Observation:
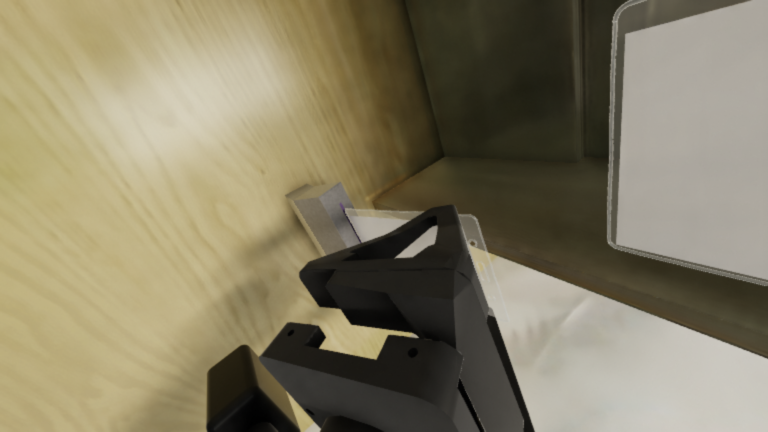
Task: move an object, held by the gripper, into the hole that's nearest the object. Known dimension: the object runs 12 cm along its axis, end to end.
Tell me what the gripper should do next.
Swing the object's back end 4° toward the top of the picture and 6° further from the camera, pivoting on its leading end. Move the object 3 mm further from the camera. Then push it straight in.
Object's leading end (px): (363, 245)
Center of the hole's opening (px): (363, 246)
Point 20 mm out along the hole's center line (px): (379, 247)
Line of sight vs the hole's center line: 42°
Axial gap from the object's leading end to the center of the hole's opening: 4 mm
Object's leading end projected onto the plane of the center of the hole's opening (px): (360, 245)
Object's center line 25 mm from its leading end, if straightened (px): (384, 247)
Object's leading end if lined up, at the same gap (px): (366, 246)
